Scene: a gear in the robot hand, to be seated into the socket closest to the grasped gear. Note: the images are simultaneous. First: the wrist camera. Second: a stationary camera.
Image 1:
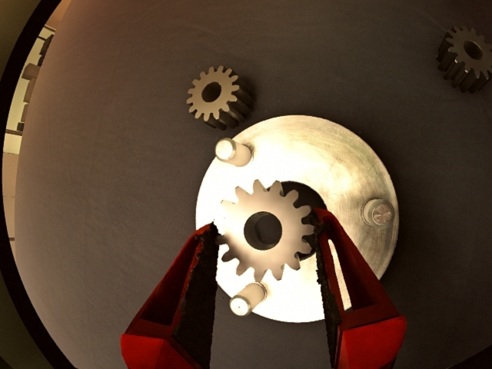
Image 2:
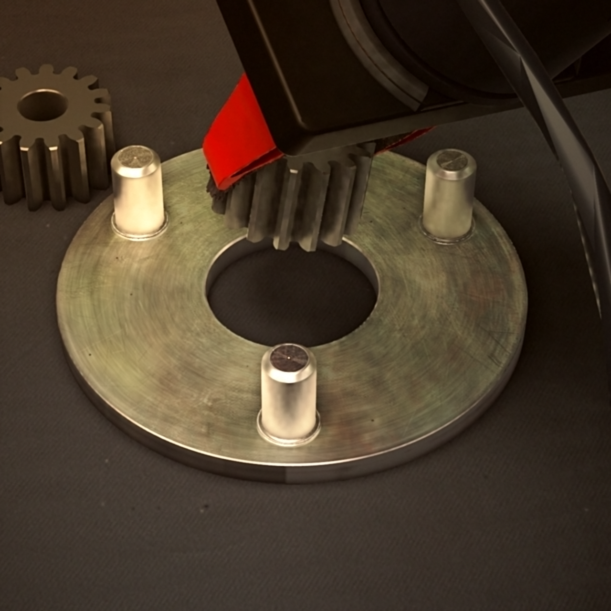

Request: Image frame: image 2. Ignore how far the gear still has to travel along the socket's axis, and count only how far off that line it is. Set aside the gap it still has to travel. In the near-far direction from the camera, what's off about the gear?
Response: It's too near the camera.

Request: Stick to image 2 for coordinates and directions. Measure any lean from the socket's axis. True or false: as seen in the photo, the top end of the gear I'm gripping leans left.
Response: False

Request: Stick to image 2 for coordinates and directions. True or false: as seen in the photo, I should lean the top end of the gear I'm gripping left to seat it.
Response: True

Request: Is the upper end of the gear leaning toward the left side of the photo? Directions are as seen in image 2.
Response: No

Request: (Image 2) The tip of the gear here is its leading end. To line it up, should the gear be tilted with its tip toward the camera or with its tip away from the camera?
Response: Tilt it 10° with its tip away from the camera.

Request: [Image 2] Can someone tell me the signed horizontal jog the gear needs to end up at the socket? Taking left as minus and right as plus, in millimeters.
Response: +2.0 mm

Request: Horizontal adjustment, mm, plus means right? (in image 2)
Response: 2.0 mm
